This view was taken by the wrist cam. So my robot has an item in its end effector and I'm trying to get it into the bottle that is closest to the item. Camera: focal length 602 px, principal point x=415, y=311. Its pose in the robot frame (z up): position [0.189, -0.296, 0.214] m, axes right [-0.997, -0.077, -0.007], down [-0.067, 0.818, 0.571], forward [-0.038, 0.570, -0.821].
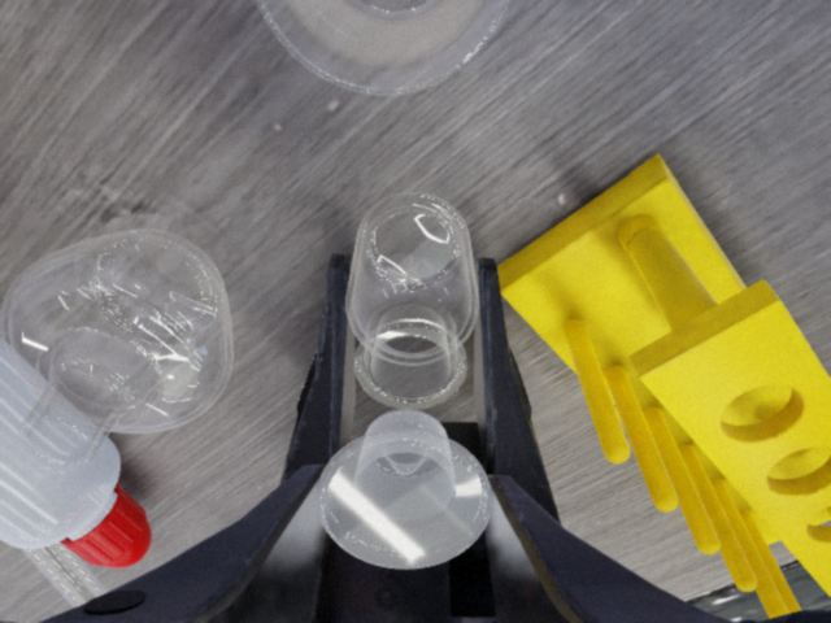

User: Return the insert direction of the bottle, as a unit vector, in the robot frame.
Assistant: [0.00, 0.00, -1.00]

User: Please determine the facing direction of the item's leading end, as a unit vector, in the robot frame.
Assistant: [-0.01, 0.16, -0.99]

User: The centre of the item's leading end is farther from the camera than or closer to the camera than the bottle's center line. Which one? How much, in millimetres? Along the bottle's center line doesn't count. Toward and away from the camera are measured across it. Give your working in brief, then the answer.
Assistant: Leading end at x=406, y=444, bottle at x=410, y=370
Gap along the axis ≈ 29.1 mm
Pushed straight in, it lands at x=408, y=369
Its miss has a component of 1.1 px closer to the camera
Scale that way ≈ 2.62 px/mm
Offset = 1.1 / 2.62 = 0.4 mm
So: 0.4 mm closer

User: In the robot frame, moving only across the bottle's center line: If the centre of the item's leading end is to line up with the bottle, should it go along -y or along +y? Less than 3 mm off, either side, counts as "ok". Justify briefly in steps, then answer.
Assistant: Move right ≈ 0.7 mm, along [-1.00, -0.05, 0.00]
Move farther from the camera ≈ 0.4 mm, along [-0.05, 1.00, 0.00]
y: 0.7 × -0.05 + 0.4 × 1.0 = 0.4 mm
So: ok

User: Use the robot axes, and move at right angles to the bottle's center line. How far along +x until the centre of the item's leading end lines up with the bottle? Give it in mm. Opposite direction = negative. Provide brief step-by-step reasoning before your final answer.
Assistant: Move right ≈ 0.7 mm, along [-1.00, -0.05, 0.00]
Move farther from the camera ≈ 0.4 mm, along [-0.05, 1.00, 0.00]
x: 0.7 × -1.0 + 0.4 × -0.05 = -0.7 mm
So: -0.7

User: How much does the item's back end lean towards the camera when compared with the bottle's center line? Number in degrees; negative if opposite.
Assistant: +9

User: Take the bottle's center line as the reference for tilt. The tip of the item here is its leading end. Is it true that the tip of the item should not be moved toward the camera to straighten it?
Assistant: No

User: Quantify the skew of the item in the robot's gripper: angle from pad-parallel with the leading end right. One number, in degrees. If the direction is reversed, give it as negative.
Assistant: 0
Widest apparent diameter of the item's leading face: 85 px
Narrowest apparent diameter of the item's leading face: 68 px
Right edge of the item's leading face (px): x=448, y=445
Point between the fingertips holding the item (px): x=404, y=463
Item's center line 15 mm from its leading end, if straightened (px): x=405, y=492
